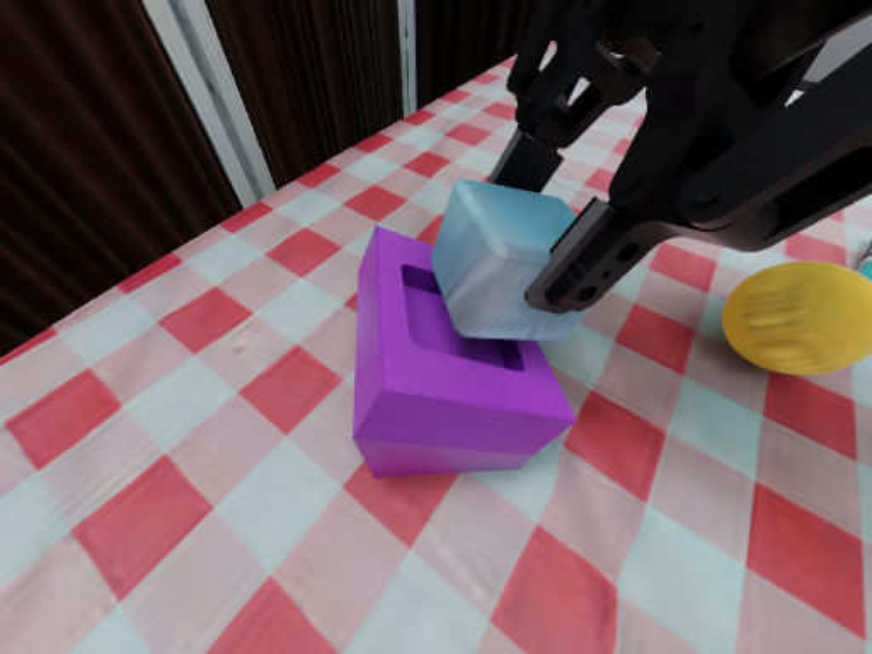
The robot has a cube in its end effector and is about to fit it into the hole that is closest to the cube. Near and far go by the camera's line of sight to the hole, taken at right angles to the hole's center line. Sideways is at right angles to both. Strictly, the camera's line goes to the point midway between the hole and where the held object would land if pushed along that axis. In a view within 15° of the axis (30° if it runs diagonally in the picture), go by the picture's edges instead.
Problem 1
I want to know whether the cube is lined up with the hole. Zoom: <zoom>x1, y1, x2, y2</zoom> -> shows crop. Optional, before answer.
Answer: <zoom>310, 150, 620, 460</zoom>
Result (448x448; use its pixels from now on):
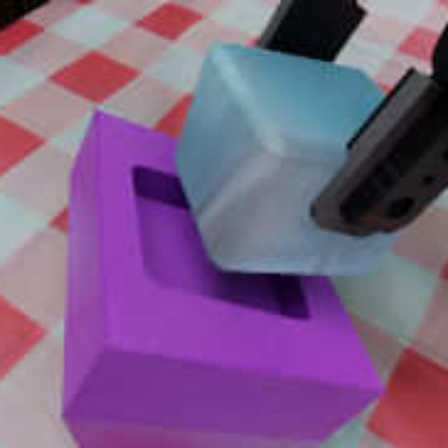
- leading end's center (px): [267, 215]
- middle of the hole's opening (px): [221, 238]
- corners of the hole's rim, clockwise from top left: [130, 160], [270, 206], [322, 325], [146, 286]
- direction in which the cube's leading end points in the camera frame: [-0.28, 0.69, 0.67]
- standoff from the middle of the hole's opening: 9.2 mm
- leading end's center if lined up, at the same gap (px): [236, 215]
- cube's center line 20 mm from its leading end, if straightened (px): [305, 163]
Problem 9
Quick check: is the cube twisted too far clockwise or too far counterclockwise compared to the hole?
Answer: counterclockwise
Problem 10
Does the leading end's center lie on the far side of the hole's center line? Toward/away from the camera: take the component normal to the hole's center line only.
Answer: yes
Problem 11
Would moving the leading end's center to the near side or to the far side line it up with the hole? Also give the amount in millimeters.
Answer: 11.5 mm to the near side
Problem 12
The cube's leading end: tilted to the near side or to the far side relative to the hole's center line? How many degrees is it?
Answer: 8° to the far side
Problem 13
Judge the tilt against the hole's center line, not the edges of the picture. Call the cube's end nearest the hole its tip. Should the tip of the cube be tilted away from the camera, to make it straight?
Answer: No
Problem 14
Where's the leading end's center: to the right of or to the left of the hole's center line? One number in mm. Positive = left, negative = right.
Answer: -7.4
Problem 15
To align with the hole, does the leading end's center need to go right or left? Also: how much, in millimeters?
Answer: 7.4 mm left
